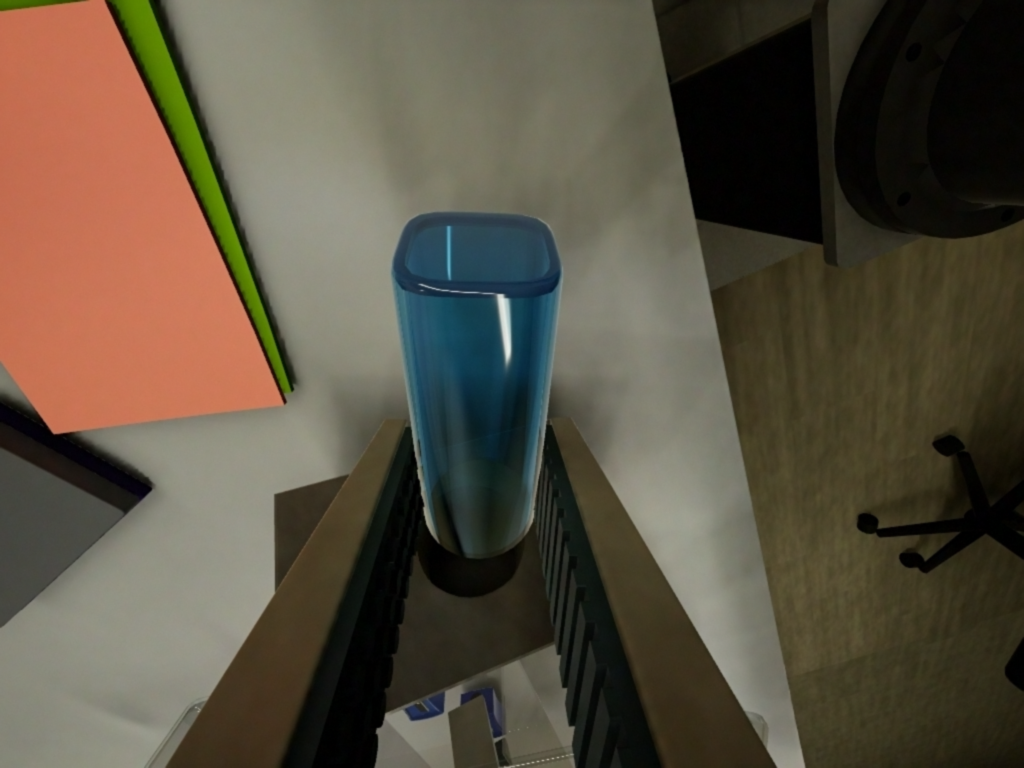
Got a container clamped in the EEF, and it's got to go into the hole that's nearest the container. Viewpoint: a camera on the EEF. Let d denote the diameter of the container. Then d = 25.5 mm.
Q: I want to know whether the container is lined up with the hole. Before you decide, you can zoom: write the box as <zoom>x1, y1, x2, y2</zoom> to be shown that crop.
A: <zoom>260, 190, 830, 760</zoom>
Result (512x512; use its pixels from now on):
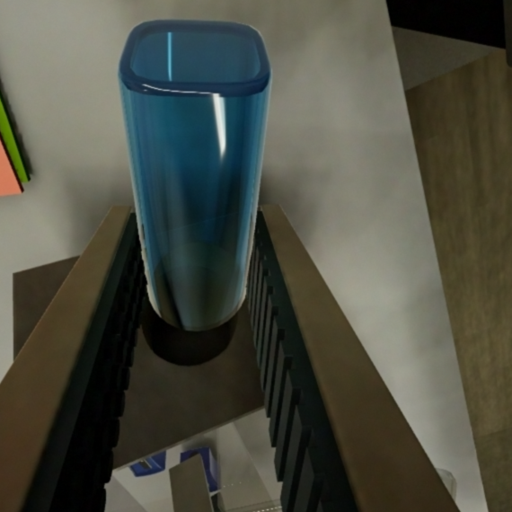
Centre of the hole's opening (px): (190, 311)
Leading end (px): (197, 280)
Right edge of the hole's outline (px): (238, 309)
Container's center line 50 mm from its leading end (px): (196, 125)
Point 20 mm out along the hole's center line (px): (189, 290)
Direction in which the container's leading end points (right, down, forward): [-0.05, 0.71, 0.71]
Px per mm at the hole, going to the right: 3.4
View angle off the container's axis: 28 deg
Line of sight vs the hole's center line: 15 deg
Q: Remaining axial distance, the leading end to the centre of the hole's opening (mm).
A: Can't tell exactly from nearly end-on: probably 11 to 23 mm. A side view would help.
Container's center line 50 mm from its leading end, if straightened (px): (199, 163)
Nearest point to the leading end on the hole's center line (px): (189, 292)
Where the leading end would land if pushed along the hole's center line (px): (197, 301)
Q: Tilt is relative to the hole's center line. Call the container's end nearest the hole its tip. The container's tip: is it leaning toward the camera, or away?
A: toward
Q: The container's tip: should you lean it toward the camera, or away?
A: away
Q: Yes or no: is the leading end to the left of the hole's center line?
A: No
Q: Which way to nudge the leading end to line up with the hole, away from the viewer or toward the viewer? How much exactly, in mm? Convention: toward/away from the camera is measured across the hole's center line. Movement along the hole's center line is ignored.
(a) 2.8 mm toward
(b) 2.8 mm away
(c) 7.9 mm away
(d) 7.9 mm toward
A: a
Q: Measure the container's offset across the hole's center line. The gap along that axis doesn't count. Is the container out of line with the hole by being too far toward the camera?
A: No
